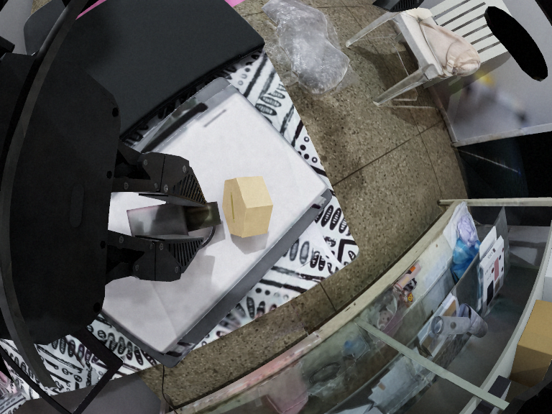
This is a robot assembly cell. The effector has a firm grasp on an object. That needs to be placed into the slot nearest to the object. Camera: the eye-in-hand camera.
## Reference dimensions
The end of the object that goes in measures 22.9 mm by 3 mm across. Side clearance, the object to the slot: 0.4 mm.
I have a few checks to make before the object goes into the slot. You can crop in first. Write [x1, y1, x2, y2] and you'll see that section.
[130, 140, 260, 270]
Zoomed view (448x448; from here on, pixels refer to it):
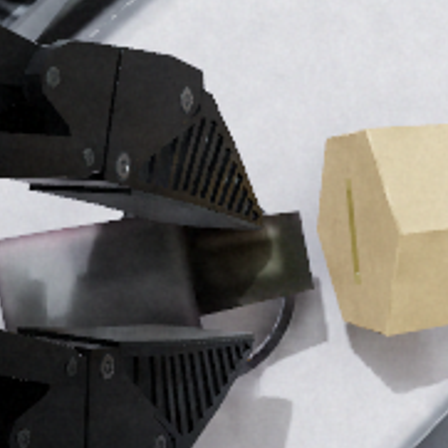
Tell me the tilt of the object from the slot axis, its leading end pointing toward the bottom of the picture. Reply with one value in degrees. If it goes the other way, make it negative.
-3
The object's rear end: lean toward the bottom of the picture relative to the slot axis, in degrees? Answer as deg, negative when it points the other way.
3
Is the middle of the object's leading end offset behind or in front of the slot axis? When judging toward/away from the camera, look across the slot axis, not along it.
Behind
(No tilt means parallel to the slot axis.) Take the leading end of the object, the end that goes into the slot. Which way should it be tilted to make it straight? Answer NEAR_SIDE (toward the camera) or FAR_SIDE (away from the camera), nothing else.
NEAR_SIDE
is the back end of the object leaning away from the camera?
no
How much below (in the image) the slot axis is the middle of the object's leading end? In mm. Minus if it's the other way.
3.4
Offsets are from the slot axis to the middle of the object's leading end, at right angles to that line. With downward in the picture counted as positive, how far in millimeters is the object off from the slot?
+3.4 mm
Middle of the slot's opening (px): [352, 231]
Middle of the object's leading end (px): [307, 249]
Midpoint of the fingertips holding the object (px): [208, 277]
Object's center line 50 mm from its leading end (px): [135, 283]
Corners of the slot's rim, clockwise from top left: [346, 189], [351, 189], [359, 274], [354, 273]
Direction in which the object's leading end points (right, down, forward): [0.77, -0.16, 0.62]
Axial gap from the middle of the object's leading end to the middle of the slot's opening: 12.2 mm
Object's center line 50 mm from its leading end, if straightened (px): [130, 271]
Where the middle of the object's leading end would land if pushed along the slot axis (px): [347, 244]
